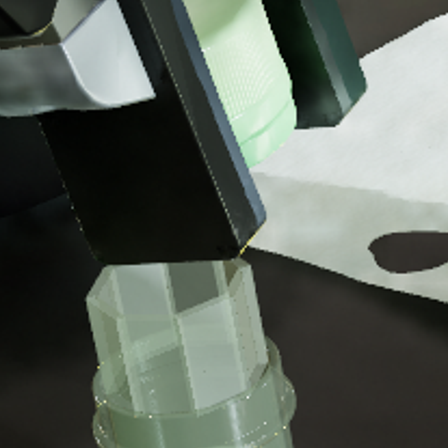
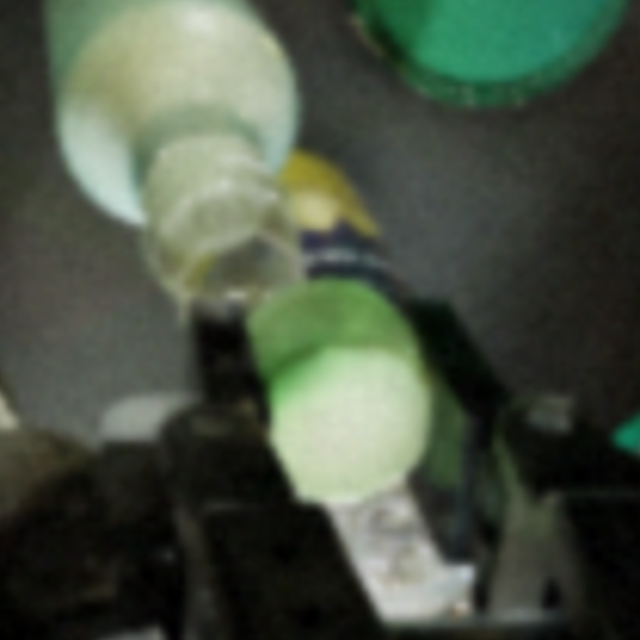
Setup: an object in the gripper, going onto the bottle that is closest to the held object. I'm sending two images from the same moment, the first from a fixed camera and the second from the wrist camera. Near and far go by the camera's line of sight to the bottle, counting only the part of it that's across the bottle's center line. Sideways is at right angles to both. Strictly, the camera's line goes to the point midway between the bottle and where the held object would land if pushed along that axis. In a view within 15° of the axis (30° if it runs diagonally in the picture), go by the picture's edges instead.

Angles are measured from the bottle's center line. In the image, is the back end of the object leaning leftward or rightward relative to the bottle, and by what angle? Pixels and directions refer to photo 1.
Leftward, 7°

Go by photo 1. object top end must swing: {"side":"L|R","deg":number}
{"side":"R","deg":7}

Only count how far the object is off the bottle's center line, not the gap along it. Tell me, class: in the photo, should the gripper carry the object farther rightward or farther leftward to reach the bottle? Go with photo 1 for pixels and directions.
It should carry it farther leftward.

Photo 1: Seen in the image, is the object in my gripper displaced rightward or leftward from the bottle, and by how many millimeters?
Rightward, 7.2 mm

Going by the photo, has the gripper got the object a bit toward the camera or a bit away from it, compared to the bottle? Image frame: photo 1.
A bit away from the camera, 5.8 mm.

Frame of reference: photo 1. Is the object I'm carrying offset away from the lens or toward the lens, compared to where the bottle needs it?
It's offset away from the lens.
